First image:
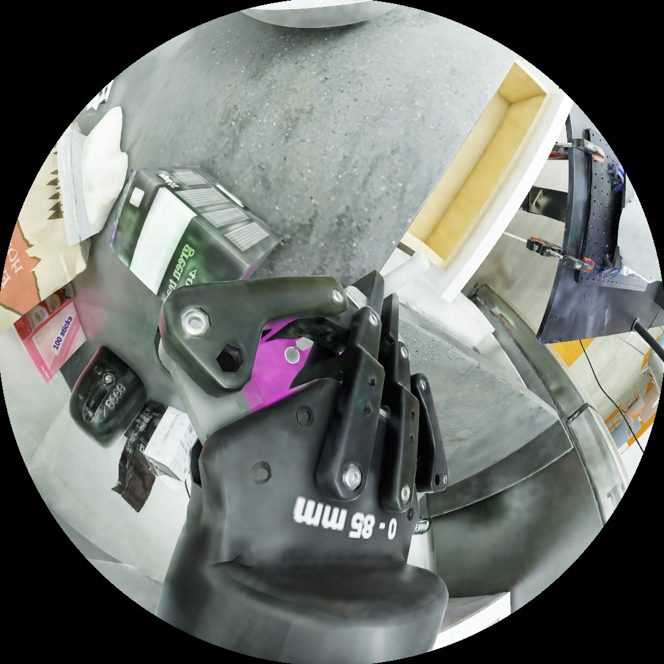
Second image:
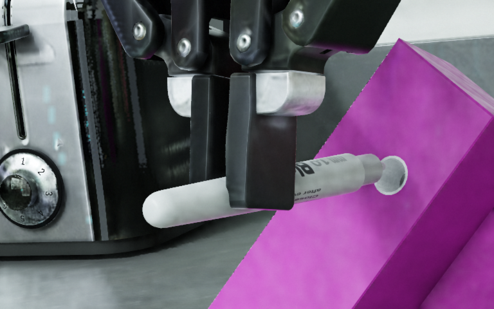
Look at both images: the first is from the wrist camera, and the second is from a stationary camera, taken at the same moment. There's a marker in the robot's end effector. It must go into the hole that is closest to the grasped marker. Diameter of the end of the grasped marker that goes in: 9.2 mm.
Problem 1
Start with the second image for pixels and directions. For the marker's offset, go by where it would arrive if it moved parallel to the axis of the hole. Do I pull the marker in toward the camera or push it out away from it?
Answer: Push it out away from the camera, 4.0 mm.

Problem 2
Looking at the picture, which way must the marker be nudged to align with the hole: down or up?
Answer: Down

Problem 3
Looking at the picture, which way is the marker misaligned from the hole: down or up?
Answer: Up

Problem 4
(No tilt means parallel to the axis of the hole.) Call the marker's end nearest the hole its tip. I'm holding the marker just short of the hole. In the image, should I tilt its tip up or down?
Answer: Down

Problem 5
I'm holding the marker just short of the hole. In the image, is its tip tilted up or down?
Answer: Up

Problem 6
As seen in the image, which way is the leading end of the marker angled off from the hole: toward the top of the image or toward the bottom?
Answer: top
